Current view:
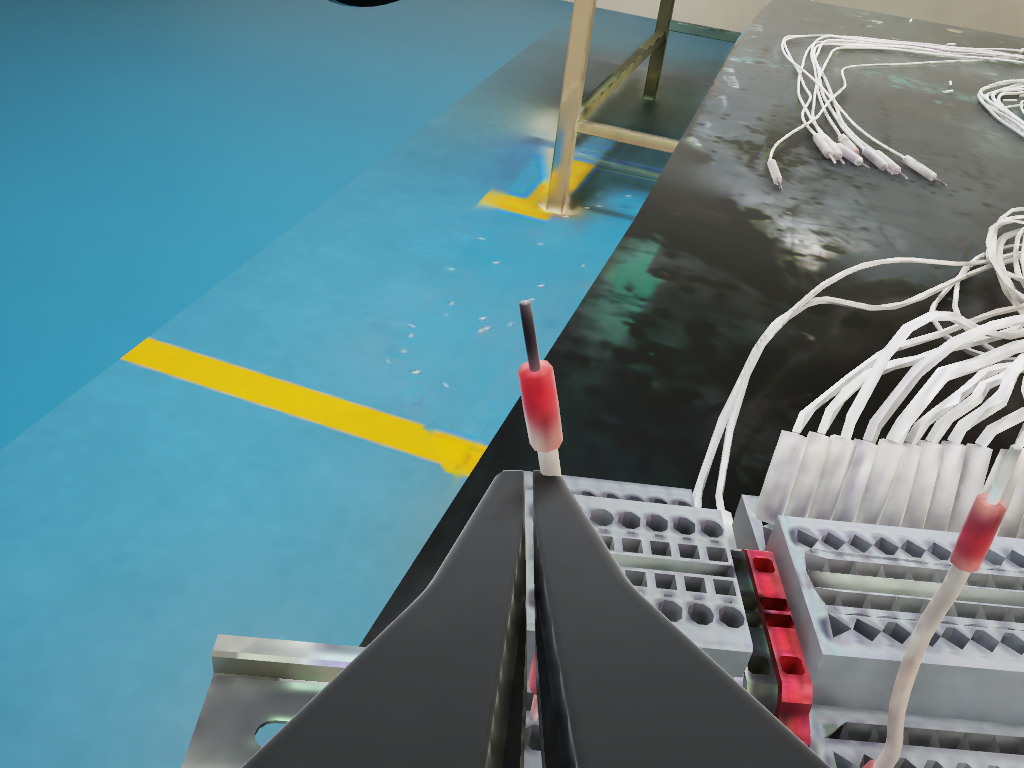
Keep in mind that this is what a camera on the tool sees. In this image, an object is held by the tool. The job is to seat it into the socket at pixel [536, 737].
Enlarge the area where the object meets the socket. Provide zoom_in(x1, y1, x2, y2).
zoom_in(410, 548, 630, 768)
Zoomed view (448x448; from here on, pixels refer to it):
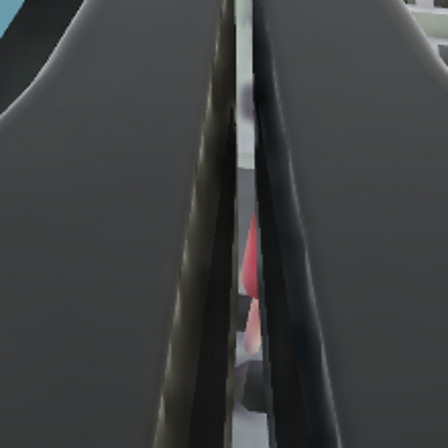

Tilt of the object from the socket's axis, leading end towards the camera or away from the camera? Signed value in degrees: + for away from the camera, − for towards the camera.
6

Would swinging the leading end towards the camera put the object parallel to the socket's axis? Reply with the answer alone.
Yes

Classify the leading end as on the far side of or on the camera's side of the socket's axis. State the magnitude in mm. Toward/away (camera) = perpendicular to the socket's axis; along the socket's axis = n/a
Far side, 2.2 mm

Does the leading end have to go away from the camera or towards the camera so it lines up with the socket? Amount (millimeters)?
Towards, 2.2 mm

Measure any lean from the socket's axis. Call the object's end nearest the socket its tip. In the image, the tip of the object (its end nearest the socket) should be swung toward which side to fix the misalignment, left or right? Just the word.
left

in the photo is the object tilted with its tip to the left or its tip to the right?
right
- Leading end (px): (252, 347)
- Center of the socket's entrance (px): (257, 386)
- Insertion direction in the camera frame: [-0.11, 0.83, 0.55]
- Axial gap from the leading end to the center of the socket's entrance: 1.5 mm
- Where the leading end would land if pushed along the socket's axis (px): (250, 359)
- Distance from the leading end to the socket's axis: 2.4 mm
